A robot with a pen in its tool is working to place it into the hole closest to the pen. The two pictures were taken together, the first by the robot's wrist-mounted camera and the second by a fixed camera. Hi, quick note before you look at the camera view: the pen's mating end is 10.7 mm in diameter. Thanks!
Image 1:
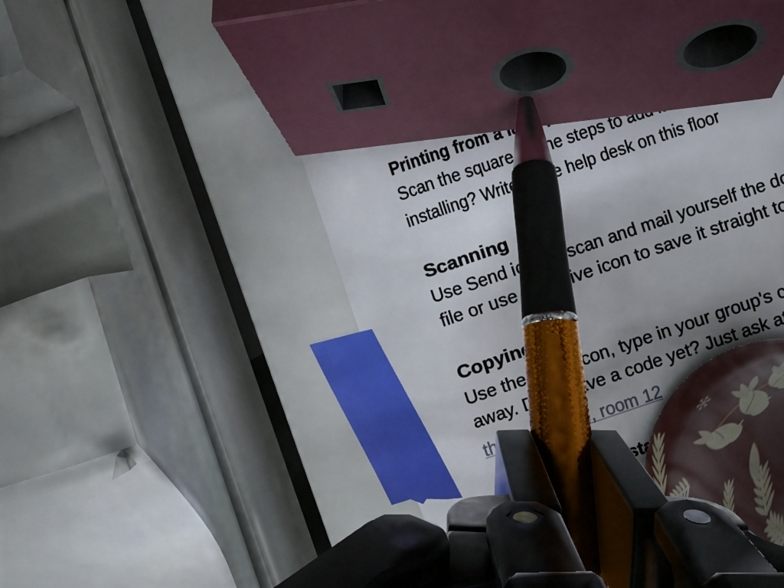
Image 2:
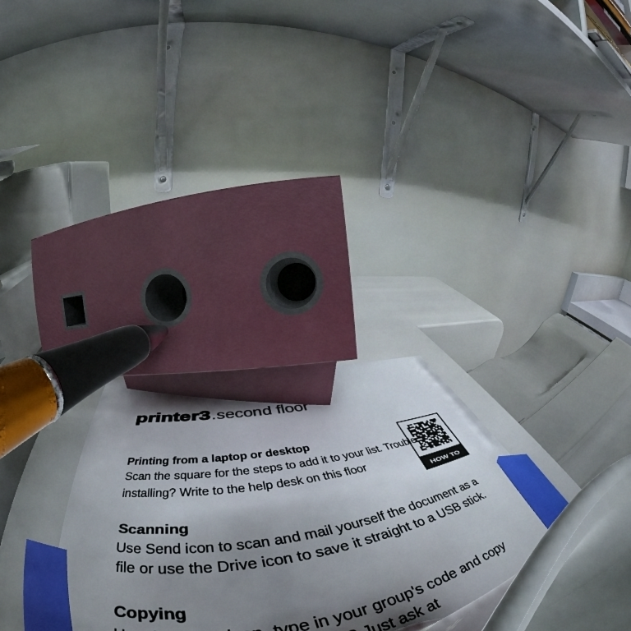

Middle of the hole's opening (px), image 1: (532, 72)
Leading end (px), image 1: (525, 100)
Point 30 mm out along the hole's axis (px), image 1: (545, 191)
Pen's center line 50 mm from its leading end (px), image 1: (546, 299)
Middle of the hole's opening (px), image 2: (165, 297)
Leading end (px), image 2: (163, 330)
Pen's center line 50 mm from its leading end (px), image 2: (55, 380)
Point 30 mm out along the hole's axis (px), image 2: (110, 306)
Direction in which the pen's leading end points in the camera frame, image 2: [-0.02, -0.14, 0.99]
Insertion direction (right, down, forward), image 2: [-0.01, -0.12, 0.99]
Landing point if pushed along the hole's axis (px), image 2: (164, 330)
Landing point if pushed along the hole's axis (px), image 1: (525, 97)
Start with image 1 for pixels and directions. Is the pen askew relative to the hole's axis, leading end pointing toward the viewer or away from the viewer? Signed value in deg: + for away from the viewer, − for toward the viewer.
-1
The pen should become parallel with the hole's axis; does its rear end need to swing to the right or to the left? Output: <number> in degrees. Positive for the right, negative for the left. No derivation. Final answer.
0
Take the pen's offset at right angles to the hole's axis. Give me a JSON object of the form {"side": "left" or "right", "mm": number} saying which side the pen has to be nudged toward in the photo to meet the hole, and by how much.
{"side": "right", "mm": 2.2}
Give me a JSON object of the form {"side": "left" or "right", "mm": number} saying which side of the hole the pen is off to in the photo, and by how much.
{"side": "left", "mm": 2.2}
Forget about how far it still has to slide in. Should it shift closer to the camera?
Yes
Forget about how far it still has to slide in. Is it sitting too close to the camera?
No
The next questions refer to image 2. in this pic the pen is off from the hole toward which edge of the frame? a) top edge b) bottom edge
b
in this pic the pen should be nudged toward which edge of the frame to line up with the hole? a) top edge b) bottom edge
a
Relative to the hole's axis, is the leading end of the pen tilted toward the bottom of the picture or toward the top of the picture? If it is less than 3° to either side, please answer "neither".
neither
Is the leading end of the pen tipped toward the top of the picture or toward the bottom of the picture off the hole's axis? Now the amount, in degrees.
Up, 1°
